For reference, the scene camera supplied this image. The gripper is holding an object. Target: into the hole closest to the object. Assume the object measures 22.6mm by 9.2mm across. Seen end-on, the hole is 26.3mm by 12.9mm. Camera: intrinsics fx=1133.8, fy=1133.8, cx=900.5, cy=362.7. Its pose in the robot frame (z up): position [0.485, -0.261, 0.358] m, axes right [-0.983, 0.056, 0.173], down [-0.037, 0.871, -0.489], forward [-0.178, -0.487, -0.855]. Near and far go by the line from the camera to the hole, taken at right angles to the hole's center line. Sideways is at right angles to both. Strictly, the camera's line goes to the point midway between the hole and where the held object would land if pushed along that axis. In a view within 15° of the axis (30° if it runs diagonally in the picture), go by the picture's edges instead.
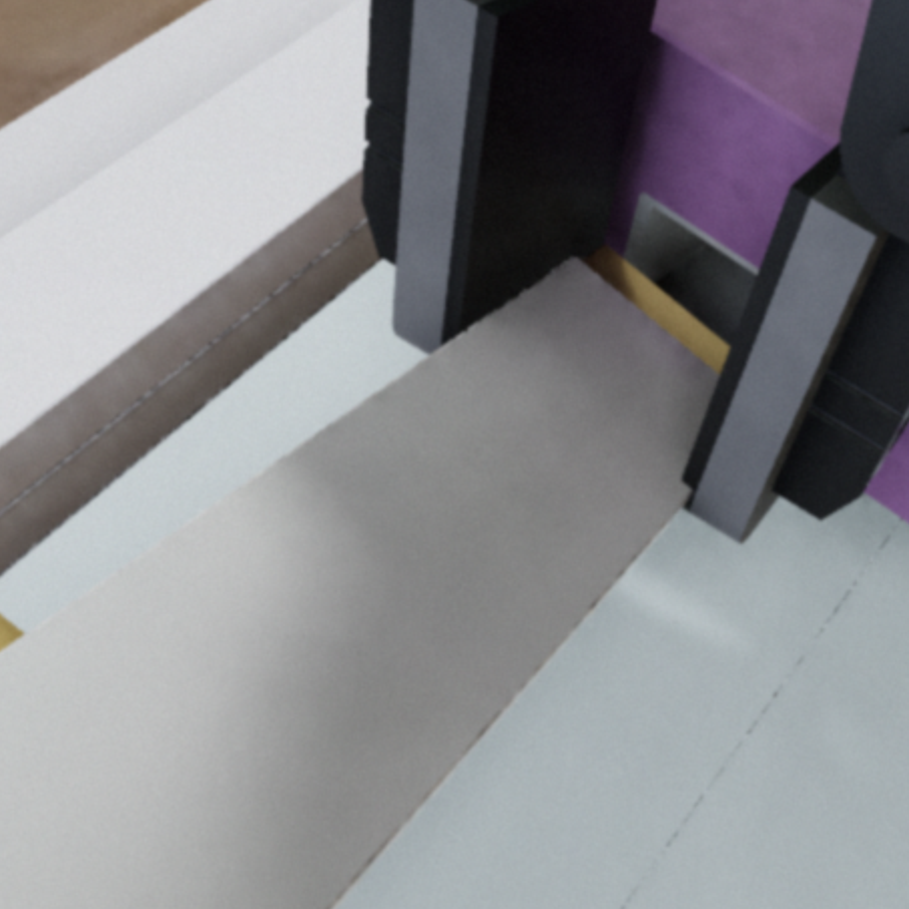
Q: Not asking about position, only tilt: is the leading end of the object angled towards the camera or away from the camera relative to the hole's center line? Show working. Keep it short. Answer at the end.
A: If it were straight, the object would be seen about 47° from end-on
It's seen about 42° from end-on
Its rear end leans 47 - 42 = 5° towards the camera, so its leading end points away from the camera
So: away
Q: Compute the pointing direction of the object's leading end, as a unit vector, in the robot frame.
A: [-0.47, -0.79, -0.40]
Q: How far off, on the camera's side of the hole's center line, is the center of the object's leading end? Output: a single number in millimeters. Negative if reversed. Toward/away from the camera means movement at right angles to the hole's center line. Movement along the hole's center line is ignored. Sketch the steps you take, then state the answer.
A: Leading end at (685, 330), hole at (740, 321)
Gap along the axis ≈ 6.0 mm
Pushed straight in, it lands at (719, 304)
Its miss has a component of 5.5 px away from the camera
Scale that way ≈ 6.9 px/mm
Offset = 5.5 / 6.9 = 0.8 mm
So: -0.8
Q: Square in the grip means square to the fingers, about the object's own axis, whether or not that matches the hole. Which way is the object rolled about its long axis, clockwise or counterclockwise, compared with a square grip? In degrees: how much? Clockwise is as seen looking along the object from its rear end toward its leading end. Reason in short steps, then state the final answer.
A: Across its leading end, its midline runs from (596, 257) to (773, 403)
Square in the fingers, that would run from (589, 274) to (782, 388)
So it's rolled about 12° clockwise
So: clockwise, 12 degrees
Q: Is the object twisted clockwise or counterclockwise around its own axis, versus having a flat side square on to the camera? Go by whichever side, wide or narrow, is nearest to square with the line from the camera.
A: counterclockwise
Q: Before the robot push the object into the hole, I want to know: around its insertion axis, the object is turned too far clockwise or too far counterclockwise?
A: Too far clockwise
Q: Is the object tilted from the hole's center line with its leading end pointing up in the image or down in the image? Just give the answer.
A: up
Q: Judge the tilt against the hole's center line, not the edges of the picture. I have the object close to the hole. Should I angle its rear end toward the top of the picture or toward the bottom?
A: Top
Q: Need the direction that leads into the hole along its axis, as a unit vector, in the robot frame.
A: [-0.56, -0.75, -0.35]
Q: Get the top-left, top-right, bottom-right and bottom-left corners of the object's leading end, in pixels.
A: (605, 241), (784, 389), (761, 417), (587, 273)
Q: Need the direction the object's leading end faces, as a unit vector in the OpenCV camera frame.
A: [0.35, -0.48, 0.81]
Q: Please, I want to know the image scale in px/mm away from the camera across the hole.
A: 6.9
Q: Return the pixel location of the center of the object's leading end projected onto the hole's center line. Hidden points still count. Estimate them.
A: (706, 348)
